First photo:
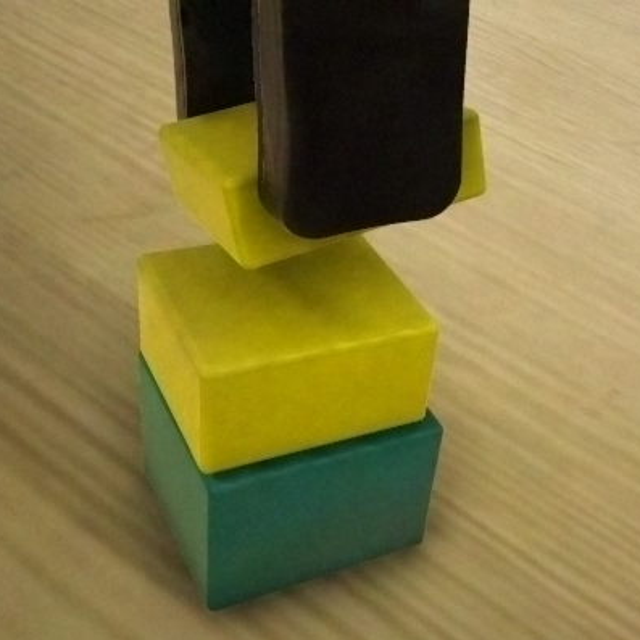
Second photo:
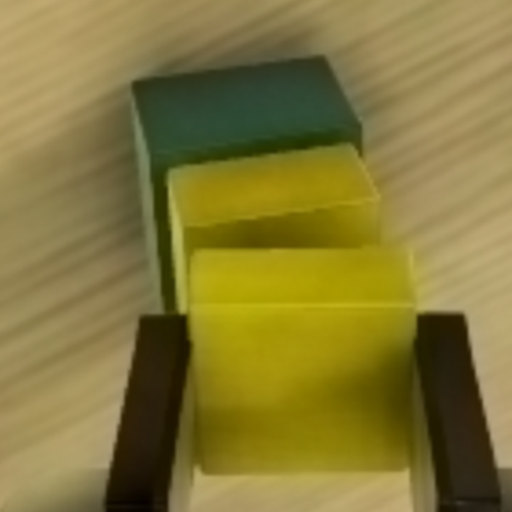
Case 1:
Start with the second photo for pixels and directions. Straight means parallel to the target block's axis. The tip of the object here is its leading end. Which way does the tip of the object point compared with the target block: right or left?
Right
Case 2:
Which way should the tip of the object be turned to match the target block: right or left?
Left
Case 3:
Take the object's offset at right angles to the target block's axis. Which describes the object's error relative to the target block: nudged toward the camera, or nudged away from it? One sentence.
It's nudged toward the camera.
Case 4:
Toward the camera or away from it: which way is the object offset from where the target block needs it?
Toward
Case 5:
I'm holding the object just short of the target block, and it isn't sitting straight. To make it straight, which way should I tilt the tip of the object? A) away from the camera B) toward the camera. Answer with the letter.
A
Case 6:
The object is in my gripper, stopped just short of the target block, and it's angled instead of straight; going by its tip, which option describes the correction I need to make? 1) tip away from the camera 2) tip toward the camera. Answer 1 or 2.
1
